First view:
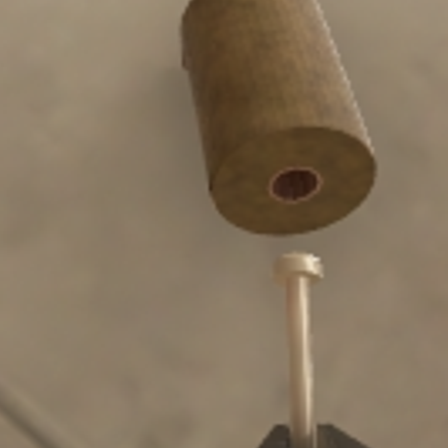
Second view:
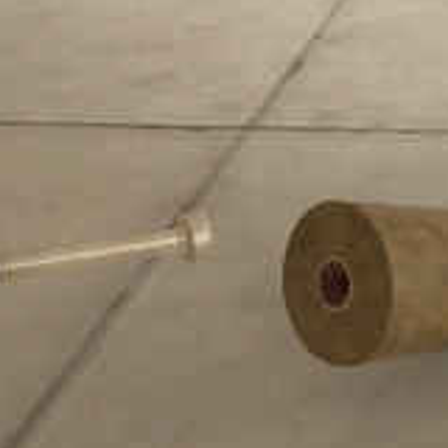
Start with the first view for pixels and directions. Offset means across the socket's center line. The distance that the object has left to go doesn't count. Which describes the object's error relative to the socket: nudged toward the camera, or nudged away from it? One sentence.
It's nudged toward the camera.
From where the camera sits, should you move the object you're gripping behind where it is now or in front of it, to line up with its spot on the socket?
Behind
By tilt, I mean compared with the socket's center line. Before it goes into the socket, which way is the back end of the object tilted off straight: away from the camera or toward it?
The back end is tilted 13° away from the camera.
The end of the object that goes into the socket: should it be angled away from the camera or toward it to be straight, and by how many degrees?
Away from the camera, 13°
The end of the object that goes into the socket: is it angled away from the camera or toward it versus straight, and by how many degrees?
Toward the camera, 13°
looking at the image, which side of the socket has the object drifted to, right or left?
left
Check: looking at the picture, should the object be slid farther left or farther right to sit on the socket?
Farther right
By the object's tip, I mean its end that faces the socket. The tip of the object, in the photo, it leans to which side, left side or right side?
right
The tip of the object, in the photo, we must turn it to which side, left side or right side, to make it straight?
left
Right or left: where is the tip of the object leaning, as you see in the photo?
right
